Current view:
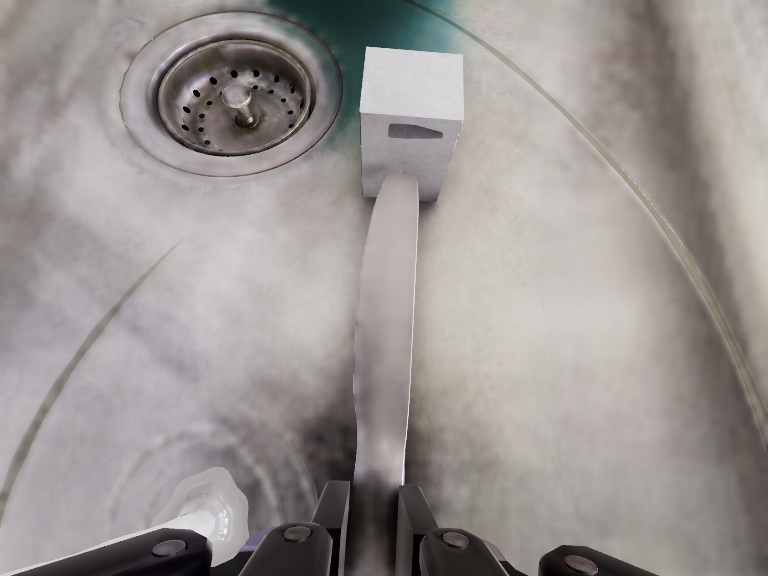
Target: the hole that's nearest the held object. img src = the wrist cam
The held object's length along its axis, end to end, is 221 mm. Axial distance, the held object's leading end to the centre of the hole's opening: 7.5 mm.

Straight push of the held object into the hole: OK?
Not yet. Move the held object 4.8 mm to the right and 11.3 mm nearer to the camera. Then push it straight in.

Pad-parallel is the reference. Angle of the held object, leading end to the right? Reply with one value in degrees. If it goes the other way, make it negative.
0.9

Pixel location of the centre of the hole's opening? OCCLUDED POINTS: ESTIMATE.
(415, 132)

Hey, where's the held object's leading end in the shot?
(400, 170)

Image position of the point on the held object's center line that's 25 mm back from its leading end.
(396, 228)

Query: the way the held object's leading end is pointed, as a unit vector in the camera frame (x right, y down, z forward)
[0.07, -0.94, 0.32]

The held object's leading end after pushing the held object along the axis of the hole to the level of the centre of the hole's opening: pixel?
(401, 153)
